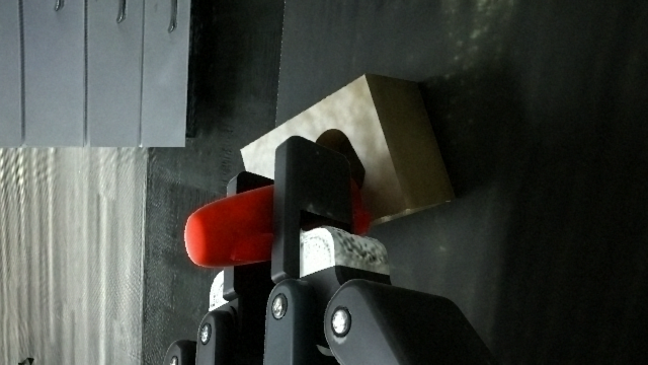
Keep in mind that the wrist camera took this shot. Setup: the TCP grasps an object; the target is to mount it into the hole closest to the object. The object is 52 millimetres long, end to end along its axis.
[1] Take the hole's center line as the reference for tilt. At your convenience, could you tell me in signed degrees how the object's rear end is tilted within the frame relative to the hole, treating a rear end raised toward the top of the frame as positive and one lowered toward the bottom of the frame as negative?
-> -2°
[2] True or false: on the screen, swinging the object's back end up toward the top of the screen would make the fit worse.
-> False
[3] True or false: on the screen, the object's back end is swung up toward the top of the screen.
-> False
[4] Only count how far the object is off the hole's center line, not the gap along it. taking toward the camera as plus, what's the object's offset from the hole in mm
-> +3.7 mm
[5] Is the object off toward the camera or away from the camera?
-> toward the camera
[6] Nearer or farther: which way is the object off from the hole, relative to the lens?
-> Nearer
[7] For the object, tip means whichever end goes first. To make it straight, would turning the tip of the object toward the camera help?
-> No
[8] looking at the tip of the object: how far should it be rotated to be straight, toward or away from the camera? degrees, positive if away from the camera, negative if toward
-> +5°
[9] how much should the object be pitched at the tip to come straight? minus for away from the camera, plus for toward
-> -5°
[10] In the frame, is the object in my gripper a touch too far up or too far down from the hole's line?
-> down
